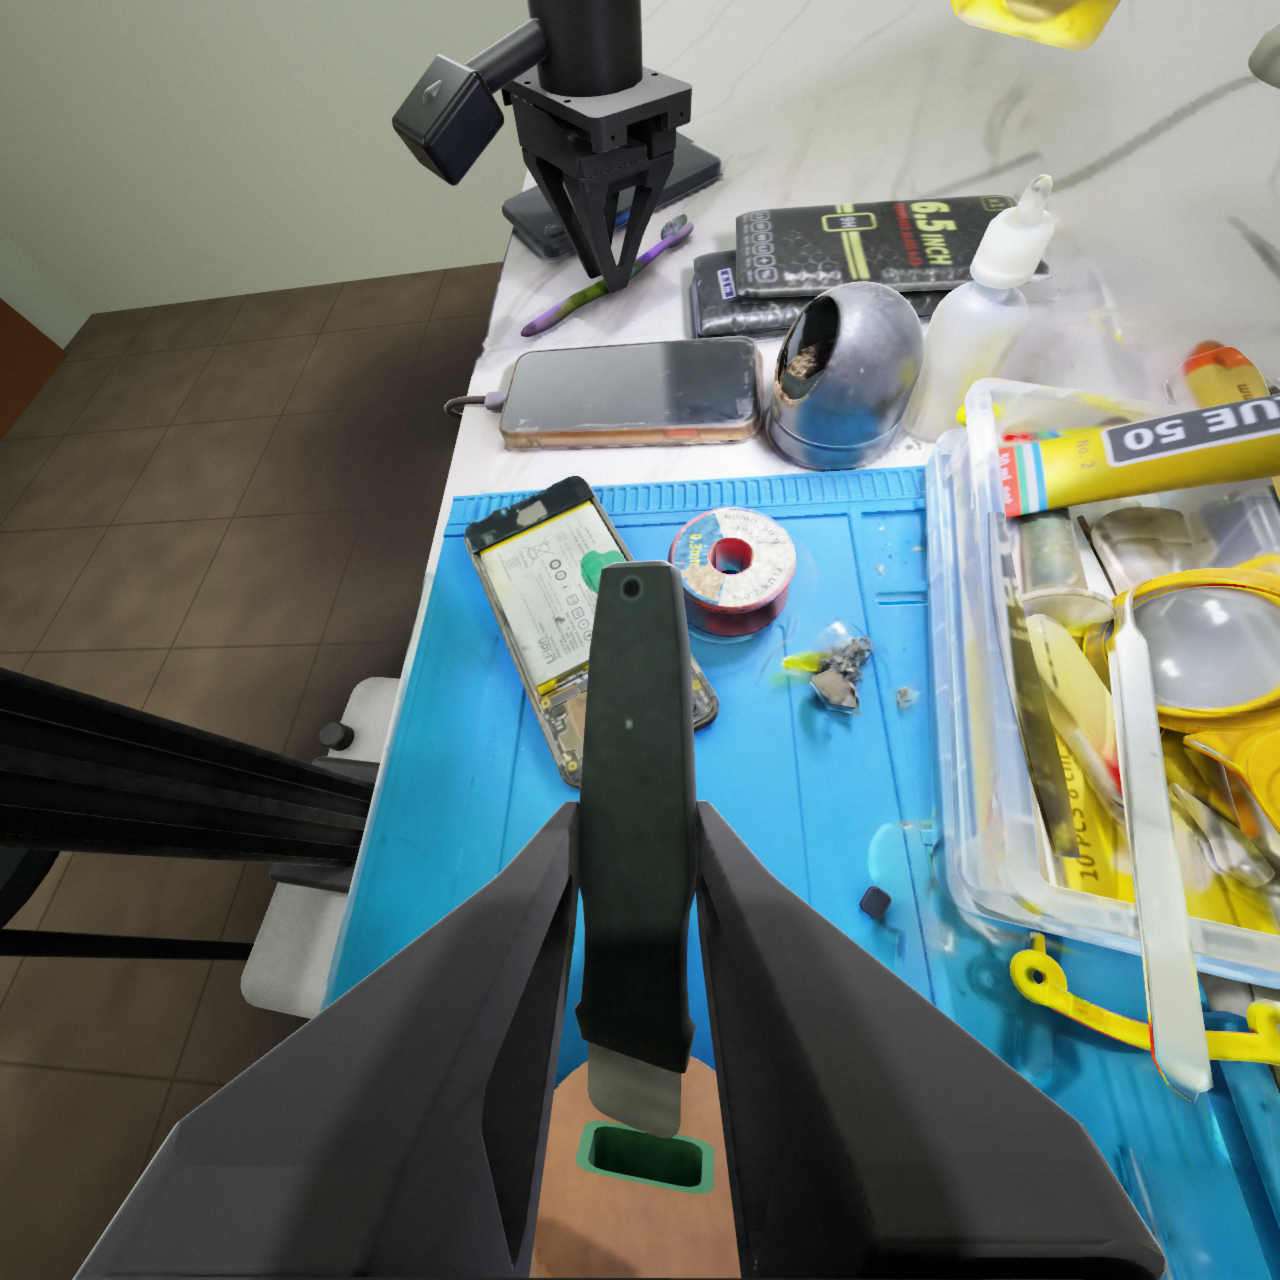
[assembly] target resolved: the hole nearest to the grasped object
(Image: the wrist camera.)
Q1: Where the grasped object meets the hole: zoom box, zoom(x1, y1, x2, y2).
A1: zoom(320, 570, 1030, 1280)
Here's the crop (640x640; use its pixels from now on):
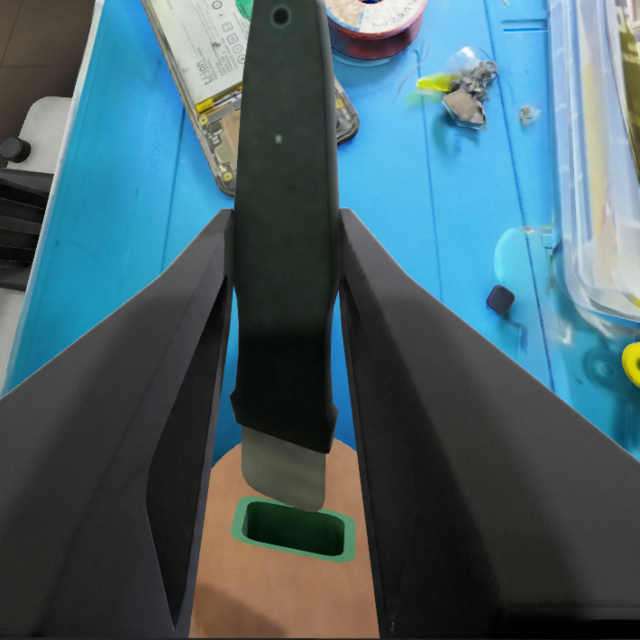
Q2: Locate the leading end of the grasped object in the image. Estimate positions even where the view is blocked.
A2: [281, 501]
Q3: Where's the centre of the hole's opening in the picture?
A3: [293, 527]
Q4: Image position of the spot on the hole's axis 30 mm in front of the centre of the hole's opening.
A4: [294, 428]
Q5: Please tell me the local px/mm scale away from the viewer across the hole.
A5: 4.3
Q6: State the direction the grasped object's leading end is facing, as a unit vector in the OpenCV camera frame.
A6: [-0.02, 1.00, 0.00]
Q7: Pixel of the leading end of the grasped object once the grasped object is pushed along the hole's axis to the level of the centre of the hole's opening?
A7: [280, 576]
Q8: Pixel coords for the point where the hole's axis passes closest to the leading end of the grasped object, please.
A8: [294, 457]
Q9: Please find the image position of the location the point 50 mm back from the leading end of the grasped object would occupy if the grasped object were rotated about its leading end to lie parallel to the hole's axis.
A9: [282, 308]
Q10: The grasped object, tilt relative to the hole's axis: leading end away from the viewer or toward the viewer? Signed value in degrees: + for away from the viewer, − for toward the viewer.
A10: -8
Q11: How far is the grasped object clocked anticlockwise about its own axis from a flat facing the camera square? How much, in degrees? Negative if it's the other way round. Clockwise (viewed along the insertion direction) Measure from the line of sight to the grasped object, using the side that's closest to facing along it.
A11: -22
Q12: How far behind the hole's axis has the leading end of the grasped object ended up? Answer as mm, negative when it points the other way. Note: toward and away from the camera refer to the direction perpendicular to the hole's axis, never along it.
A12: -11
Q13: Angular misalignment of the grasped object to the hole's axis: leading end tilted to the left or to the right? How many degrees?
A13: Left, 1 degree
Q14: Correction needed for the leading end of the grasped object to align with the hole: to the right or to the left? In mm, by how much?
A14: Right, 3 mm
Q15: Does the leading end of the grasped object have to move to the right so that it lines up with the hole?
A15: Yes
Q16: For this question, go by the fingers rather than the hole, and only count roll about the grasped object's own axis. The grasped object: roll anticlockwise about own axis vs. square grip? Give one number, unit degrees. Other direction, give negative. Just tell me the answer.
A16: -22
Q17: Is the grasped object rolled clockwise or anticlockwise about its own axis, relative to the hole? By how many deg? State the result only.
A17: Clockwise, 13 degrees
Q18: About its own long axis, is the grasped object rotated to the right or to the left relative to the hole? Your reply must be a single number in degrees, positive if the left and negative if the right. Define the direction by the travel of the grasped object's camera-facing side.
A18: 13
